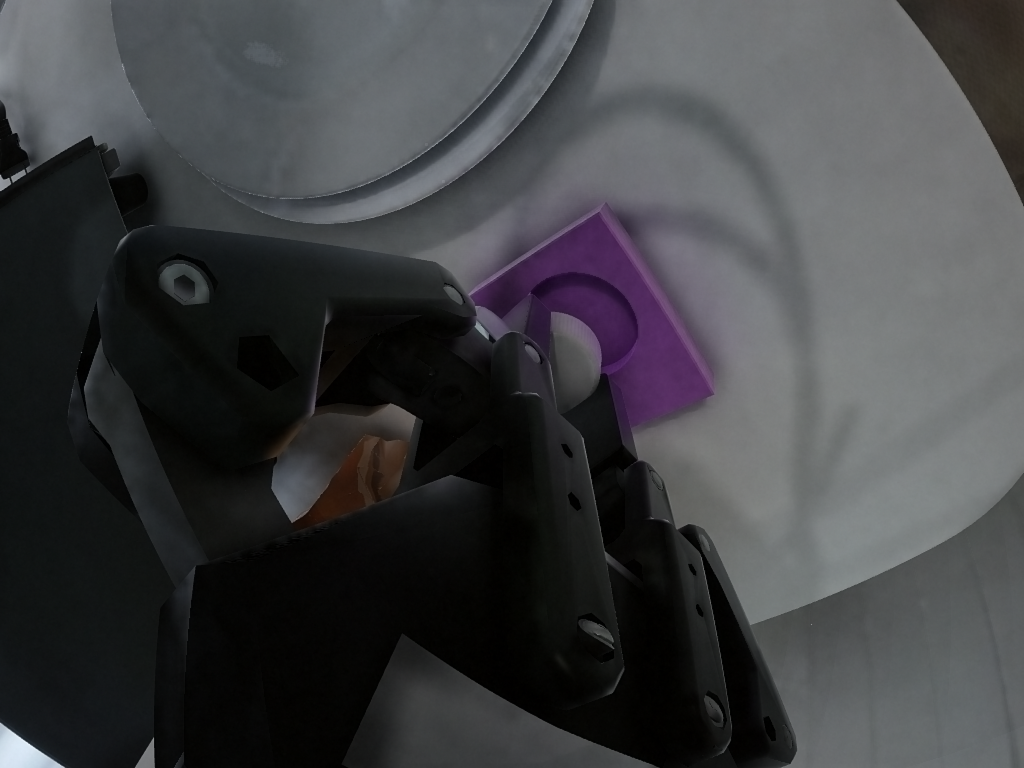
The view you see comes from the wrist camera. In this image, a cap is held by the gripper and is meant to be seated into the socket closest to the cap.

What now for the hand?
Tilt the cap's rear end 11.3 deg left and 4.9 deg away from the camera, pivoting on its leading end. Shift the cap 3.5 mm right and 9.5 mm towards the camera. Then guide it straight in.
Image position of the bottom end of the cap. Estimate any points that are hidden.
(550, 356)
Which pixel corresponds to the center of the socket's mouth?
(578, 328)
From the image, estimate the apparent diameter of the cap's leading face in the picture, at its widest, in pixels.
101
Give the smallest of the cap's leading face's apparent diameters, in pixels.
86
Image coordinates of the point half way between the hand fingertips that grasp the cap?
(549, 363)
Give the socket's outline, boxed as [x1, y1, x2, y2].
[520, 272, 638, 379]
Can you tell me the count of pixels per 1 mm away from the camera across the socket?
3.1
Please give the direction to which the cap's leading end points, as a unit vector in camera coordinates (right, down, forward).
[0.11, -0.56, 0.82]
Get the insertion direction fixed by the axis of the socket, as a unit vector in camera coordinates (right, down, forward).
[0.32, -0.55, 0.77]
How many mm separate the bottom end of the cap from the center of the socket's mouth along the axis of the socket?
4.8 mm
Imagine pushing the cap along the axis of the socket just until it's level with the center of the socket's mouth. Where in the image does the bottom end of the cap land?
(555, 348)
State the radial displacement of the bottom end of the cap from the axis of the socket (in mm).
10.1
